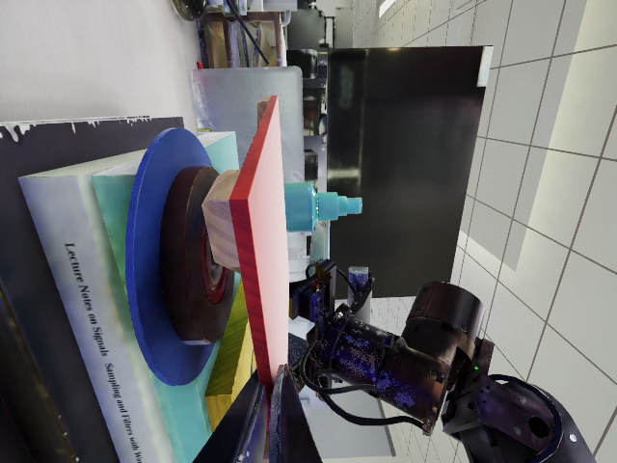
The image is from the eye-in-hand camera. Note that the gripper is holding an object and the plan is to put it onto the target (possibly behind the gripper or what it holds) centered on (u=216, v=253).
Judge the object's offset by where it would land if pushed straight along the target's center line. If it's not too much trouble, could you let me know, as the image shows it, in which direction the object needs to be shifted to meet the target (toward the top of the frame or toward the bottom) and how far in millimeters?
Toward the top of the frame, 5 mm

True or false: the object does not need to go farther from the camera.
False

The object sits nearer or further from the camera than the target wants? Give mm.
Nearer, 20 mm.
